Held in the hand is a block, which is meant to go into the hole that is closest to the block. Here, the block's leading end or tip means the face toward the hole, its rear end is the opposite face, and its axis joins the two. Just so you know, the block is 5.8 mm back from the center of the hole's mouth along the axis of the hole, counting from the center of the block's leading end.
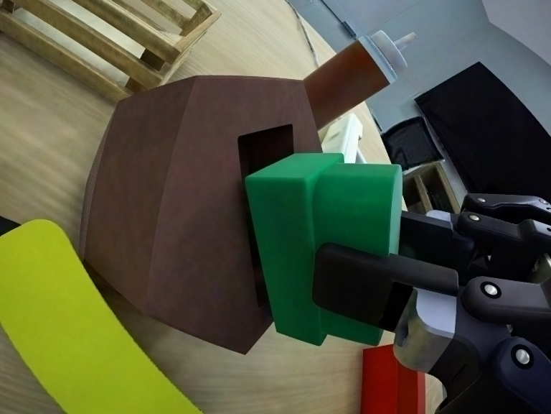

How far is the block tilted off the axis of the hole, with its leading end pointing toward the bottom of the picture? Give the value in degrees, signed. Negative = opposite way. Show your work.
Leading end at [286, 247]
10 mm back along its center line: [311, 251]
If it were straight, that would be at [311, 253]
The difference has a component of 2.0 px toward the top of the picture
At about 2.85 px/mm, that's 2.0 / 2.85 = 0.7 mm
Its rear end leans asin(0.7 / 10) = 4° that way, so its leading end points toward the bottom of the picture
So: 4

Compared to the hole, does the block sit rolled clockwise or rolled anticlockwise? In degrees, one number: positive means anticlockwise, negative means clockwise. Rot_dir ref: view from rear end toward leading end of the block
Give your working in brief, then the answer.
Across its leading end, its midline runs from [273, 163] to [295, 308]
Matched to the hole, that would run from [274, 162] to [295, 309]
So it's rolled about 1° anticlockwise
So: 1

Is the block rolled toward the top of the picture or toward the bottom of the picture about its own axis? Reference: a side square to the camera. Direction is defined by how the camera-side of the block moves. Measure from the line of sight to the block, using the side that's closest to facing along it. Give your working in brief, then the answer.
Across its leading end, its midline runs from [273, 163] to [295, 308]
Square to the camera, that would run from [300, 166] to [270, 328]
So it's rolled about 35° toward the bottom of the picture
So: Down

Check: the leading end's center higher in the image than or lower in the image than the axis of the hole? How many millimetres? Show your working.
Leading end at [286, 247], hole at [275, 217]
Gap along the axis ≈ 5.8 mm
Pushed straight in, it lands at [273, 243]
Its miss has a component of 26.0 px toward the bottom of the picture
Scale that way ≈ 2.68 px/mm
Offset = 26.0 / 2.68 = 9.7 mm
So: 9.7 mm lower

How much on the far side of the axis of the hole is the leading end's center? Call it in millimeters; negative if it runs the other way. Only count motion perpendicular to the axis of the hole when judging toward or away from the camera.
2.9

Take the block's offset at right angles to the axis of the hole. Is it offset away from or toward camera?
Away

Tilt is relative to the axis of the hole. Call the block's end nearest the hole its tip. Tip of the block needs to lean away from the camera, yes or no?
No

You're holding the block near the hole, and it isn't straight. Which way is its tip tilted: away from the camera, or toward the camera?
away
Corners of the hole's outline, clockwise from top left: [237, 136], [292, 123], [297, 264], [258, 309]
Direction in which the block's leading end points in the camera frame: [-0.84, -0.08, 0.54]
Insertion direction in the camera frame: [-0.85, -0.16, 0.50]
